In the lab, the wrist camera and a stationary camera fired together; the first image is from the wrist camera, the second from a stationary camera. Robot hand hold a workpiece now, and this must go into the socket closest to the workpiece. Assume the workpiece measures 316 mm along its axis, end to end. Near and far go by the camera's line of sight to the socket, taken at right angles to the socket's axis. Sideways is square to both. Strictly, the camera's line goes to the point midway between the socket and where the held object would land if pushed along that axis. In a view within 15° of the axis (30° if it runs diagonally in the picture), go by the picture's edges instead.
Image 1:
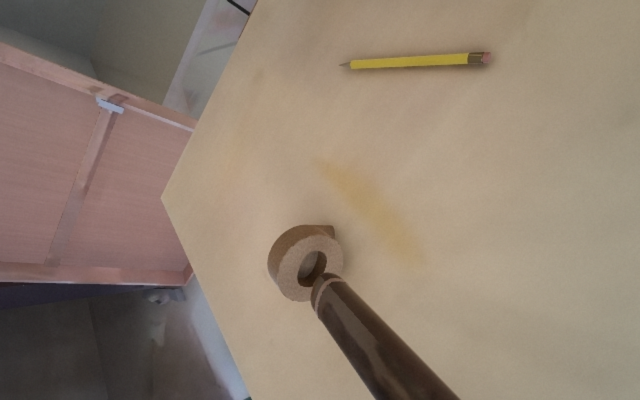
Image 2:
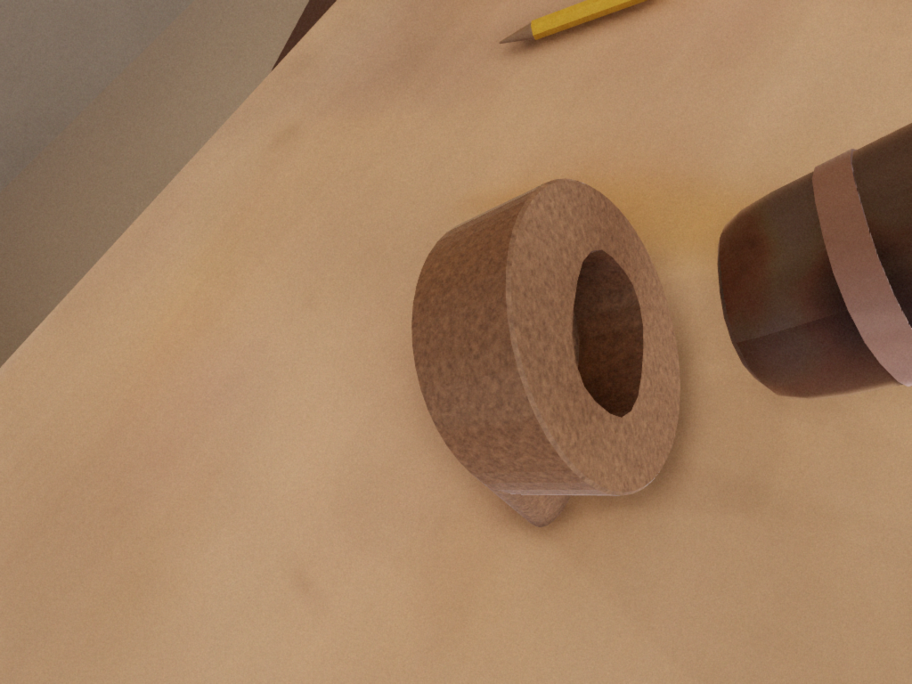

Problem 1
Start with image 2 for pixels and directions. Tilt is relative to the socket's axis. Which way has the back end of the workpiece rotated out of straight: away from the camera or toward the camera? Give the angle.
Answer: Toward the camera, 5.2°
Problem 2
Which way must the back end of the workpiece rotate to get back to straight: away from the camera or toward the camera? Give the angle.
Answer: Away from the camera, 5.2°
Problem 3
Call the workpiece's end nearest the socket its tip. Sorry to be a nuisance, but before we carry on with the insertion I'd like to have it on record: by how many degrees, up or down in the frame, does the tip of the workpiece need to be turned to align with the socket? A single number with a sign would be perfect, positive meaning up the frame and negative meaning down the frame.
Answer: +8.1°
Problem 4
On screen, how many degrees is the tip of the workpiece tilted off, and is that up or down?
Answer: 8.1°, down
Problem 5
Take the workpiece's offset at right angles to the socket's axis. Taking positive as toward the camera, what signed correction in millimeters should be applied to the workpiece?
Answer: -4.2 mm
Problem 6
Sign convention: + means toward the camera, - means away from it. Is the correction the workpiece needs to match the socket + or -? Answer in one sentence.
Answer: The correction is -.
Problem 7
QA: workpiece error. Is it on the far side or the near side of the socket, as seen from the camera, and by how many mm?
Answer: Near side, 4.2 mm
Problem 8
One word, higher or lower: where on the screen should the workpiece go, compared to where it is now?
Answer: higher
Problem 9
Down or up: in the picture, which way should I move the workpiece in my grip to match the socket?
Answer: up
